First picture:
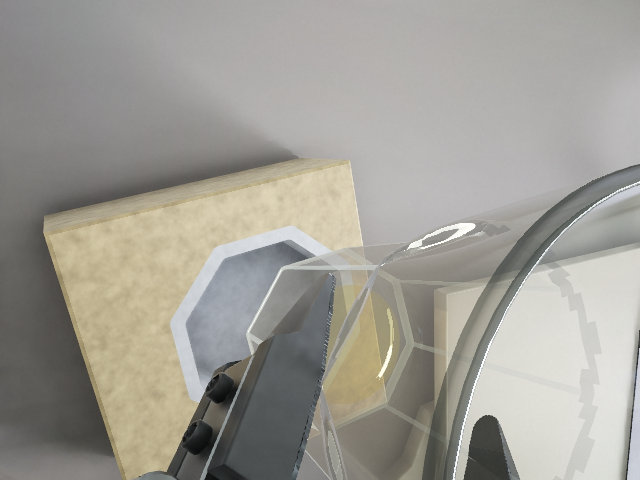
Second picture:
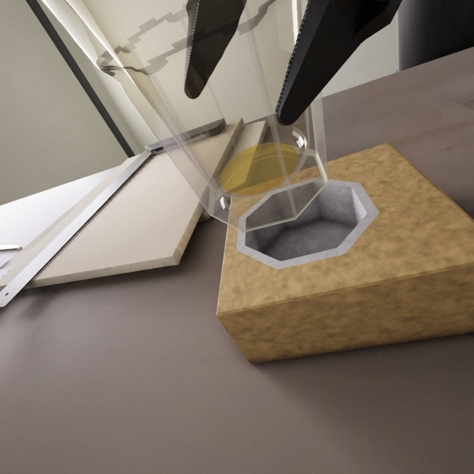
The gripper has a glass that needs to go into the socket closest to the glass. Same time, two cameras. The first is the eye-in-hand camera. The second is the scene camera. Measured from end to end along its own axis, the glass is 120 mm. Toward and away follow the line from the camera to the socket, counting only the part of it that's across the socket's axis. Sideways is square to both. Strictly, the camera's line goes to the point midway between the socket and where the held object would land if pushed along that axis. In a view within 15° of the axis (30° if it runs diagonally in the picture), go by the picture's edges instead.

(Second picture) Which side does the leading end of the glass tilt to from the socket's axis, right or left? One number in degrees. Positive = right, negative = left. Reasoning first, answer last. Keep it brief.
Leading end at (264, 185)
50 mm back along its center line: (229, 89)
If it were straight, that would be at (227, 83)
The difference has a component of 1.5 px right
At about 2.54 px/mm, that's 1.5 / 2.54 = 0.6 mm
Its tail end leans asin(0.6 / 50) = 1° that way, so its leading end points left
So: -1

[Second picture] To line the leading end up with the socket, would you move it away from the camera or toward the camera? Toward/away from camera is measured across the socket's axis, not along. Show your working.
The second picture: leading end at (264, 185), socket at (299, 216)
The first picture: leading end at (333, 338), socket at (274, 327)
Let g be the gap along the axis, d the offset away from the second picture's camera, and s the offset to the right in the second picture
s ≈ -12.4 mm
In the second picture it looks 20.1 mm out along the axis: 0.81 g + 0.58 d + 0.03 s = 20.1
In the first picture it looks -9.5 mm across the axis (down is positive): 0.51 d + 0.86 s = -9.5
Solving: g = 23.6 mm, d = 2.3 mm
So: Toward

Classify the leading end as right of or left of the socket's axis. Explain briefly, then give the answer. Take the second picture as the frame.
Leading end at (264, 185), socket at (299, 216)
Gap along the axis ≈ 23.7 mm
Pushed straight in, it lands at (277, 221)
Its miss has a component of 22.5 px left
Scale that way ≈ 1.82 px/mm
Offset = 22.5 / 1.82 = 12.4 mm
So: Left

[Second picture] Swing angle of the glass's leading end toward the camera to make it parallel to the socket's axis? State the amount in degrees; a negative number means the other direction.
11

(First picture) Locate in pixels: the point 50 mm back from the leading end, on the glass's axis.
(413, 368)

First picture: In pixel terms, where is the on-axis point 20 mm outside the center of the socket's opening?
(296, 344)

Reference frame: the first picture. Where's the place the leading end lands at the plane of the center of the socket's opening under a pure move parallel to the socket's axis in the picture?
(303, 318)

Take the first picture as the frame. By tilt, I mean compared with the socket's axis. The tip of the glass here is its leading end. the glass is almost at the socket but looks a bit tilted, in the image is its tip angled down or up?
its tip is angled down.

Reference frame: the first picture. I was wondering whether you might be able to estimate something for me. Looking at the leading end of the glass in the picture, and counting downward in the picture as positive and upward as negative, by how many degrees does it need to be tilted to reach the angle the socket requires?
-5°
